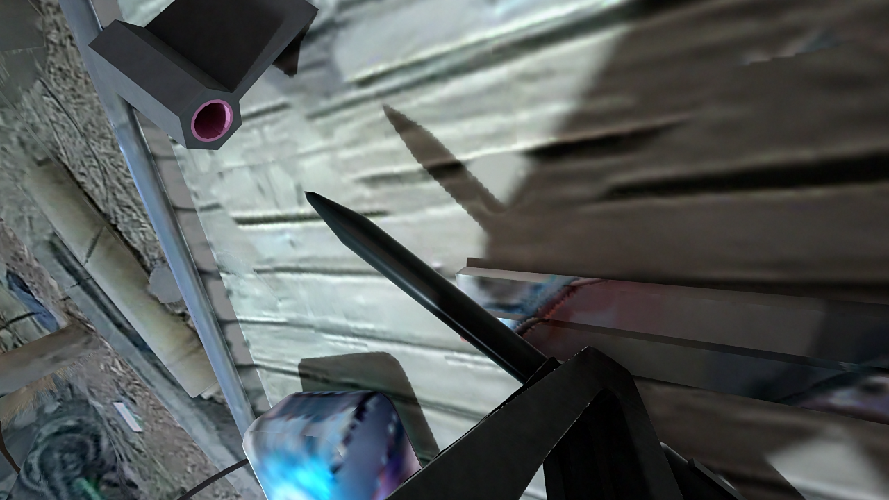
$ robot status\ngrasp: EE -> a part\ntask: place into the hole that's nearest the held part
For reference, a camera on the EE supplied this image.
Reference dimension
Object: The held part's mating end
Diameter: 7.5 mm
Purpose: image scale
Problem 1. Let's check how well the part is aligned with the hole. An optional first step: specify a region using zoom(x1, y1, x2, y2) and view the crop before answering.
zoom(160, 90, 440, 370)
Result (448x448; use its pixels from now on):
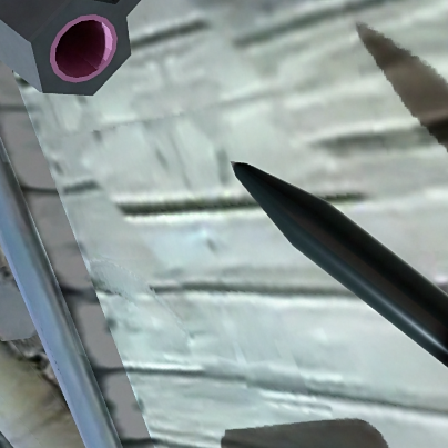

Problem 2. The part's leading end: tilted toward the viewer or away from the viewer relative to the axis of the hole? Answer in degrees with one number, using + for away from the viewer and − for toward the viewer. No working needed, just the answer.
-10

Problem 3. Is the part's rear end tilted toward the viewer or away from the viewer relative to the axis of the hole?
away

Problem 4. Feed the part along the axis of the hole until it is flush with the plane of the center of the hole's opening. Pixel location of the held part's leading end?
(86, 50)

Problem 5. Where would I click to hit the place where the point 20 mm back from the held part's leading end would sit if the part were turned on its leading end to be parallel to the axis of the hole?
(339, 245)

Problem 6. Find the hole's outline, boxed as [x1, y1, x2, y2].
[55, 19, 112, 77]

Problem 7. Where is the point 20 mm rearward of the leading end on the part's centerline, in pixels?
(345, 251)

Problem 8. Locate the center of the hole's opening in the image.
(84, 49)

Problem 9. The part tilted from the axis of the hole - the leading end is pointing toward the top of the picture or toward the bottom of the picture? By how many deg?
0°

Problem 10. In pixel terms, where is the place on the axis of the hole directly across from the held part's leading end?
(228, 160)

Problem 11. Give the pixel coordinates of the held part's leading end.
(230, 161)

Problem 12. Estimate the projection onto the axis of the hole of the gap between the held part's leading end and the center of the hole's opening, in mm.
29.6

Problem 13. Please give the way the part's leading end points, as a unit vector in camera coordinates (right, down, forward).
[-0.79, -0.61, 0.08]

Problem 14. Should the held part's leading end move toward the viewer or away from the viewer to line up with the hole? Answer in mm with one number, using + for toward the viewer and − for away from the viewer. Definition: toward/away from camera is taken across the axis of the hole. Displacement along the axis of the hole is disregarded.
0.4

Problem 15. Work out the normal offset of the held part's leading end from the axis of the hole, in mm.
0.4
